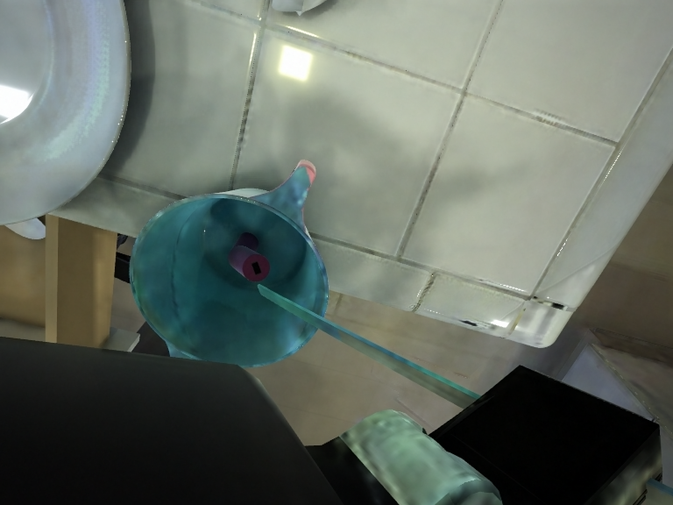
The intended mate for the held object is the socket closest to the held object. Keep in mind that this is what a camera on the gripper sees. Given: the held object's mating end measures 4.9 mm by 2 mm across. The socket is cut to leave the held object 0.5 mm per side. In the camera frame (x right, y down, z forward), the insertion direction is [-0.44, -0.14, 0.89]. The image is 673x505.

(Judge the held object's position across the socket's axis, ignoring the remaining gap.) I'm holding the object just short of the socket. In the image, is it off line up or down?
down
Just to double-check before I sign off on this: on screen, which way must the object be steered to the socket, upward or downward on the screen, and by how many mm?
Upward, 3 mm
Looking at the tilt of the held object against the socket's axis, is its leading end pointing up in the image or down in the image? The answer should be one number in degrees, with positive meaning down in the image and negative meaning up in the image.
1
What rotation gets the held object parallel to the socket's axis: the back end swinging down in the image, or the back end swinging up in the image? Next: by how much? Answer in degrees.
Down, 1°
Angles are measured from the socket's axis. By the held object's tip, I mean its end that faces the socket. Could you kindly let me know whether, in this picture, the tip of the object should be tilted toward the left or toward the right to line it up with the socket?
The tip should be tilted toward the right.
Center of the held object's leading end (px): [260, 289]
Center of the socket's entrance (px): [256, 268]
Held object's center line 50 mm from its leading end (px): [317, 318]
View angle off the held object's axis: 24°
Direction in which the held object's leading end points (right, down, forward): [-0.53, -0.11, 0.84]
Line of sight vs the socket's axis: 18°
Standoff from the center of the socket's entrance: 31 mm
